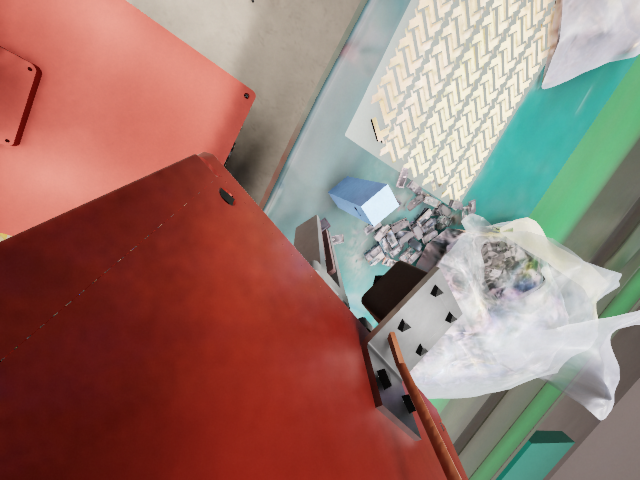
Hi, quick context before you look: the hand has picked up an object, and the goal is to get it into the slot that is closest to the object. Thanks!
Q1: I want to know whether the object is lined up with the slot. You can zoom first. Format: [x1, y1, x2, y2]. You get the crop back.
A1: [290, 160, 390, 260]
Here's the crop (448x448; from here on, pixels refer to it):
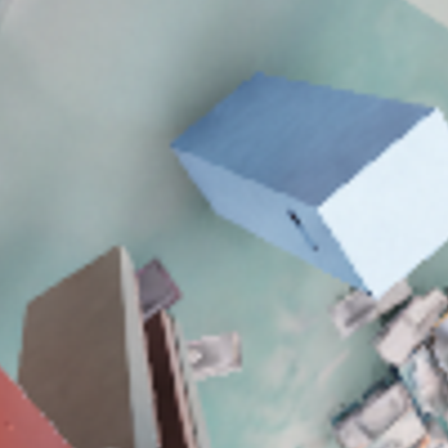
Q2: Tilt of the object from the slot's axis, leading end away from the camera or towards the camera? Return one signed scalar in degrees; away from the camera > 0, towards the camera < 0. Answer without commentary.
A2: -1
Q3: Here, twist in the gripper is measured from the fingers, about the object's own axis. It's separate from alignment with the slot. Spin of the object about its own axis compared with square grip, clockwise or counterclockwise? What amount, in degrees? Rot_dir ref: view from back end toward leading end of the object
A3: Unclear from this view: somewhere between 46 degrees clockwise and 4 degrees clockwise. I'd look again from closer, or from another side.
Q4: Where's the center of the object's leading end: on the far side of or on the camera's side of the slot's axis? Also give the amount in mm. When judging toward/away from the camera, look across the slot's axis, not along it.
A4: Unclear from this view: probably between 10.0 mm to the camera's side and 5.0 mm to the far side. I'd look again from closer, or from another side.
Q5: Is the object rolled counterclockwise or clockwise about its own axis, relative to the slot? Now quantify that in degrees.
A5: Unclear from this view: probably between 38 degrees clockwise and 4 degrees counterclockwise. A closer look or another angle would help.
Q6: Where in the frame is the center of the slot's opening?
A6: (301, 229)
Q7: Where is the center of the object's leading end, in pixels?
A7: (170, 276)
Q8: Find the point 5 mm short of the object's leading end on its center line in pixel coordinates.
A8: (148, 294)
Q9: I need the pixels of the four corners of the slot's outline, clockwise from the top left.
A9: (283, 206), (292, 210), (320, 253), (310, 248)
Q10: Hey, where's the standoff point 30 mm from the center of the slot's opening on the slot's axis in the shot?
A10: (174, 335)
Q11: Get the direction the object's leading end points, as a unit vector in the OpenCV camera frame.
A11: [0.78, -0.62, 0.00]
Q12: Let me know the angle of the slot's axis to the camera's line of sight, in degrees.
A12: 77
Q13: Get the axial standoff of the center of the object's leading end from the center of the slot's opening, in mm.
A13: 23.9
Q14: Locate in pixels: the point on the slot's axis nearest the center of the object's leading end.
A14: (200, 314)
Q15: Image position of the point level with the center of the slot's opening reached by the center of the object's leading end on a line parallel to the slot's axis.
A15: (273, 191)
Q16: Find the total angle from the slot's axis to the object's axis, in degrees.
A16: 2
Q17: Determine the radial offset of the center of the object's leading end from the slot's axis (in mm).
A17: 8.8
